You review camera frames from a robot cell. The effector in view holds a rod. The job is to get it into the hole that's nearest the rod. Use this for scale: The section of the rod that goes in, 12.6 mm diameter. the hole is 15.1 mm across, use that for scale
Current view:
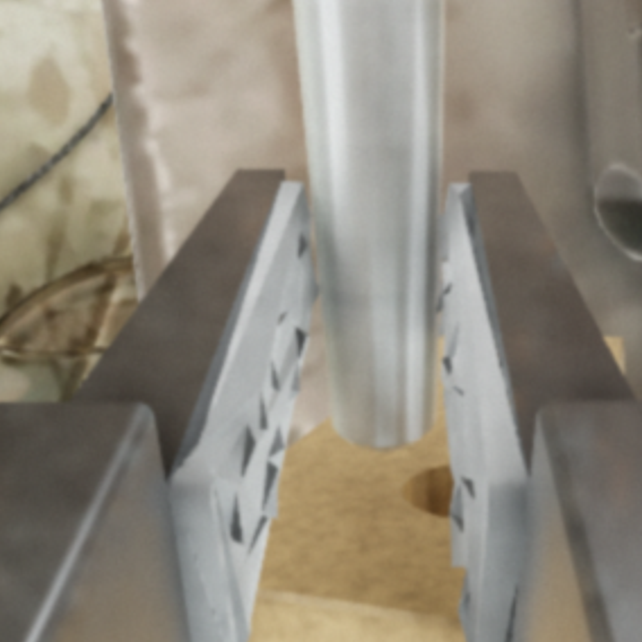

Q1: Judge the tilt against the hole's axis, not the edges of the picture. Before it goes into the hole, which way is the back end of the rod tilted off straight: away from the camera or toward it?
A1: The back end is tilted 14° toward the camera.
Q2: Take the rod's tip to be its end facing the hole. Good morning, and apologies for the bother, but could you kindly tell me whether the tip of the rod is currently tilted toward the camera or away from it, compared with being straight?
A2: Away
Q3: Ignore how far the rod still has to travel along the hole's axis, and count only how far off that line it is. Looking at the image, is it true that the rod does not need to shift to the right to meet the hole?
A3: No
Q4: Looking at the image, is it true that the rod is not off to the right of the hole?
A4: Yes
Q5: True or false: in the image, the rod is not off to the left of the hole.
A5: False
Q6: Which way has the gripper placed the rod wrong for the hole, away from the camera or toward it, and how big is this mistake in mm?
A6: Toward the camera, 5.3 mm.
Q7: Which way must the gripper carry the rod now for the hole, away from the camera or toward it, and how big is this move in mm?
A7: Away from the camera, 5.3 mm.
